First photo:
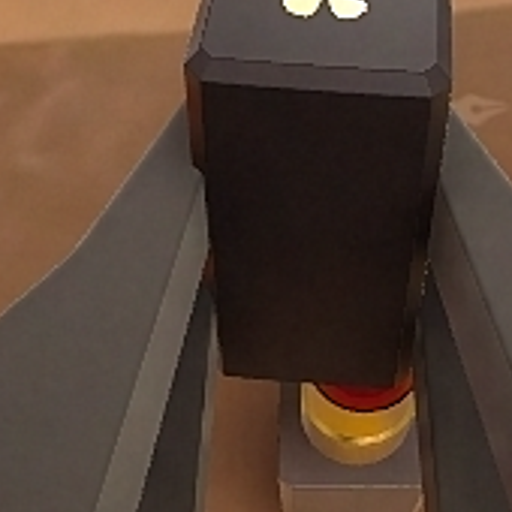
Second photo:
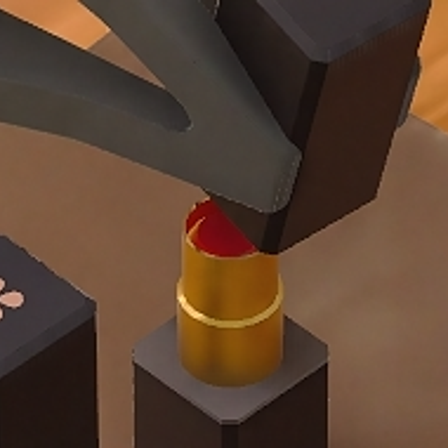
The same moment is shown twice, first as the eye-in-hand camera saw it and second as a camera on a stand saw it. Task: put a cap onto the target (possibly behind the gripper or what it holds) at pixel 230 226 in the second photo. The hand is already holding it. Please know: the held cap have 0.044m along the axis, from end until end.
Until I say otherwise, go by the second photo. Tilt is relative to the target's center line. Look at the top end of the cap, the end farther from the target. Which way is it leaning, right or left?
Right
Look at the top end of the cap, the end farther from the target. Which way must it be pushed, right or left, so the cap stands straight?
Left
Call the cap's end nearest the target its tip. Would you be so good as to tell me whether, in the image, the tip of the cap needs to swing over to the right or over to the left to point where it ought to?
It needs to swing 9° over to the right.
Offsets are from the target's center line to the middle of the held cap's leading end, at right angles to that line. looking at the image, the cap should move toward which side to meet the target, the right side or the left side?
the left side
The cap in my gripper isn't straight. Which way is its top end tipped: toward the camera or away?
Toward the camera.
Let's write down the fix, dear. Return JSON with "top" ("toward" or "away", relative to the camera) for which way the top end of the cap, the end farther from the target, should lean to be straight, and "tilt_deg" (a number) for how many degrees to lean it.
{"top": "away", "tilt_deg": 10}
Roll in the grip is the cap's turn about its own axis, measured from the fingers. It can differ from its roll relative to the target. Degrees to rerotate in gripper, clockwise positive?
-5°
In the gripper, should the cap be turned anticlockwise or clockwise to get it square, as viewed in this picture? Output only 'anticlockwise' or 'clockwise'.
anticlockwise
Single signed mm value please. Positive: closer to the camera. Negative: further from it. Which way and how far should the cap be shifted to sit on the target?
1
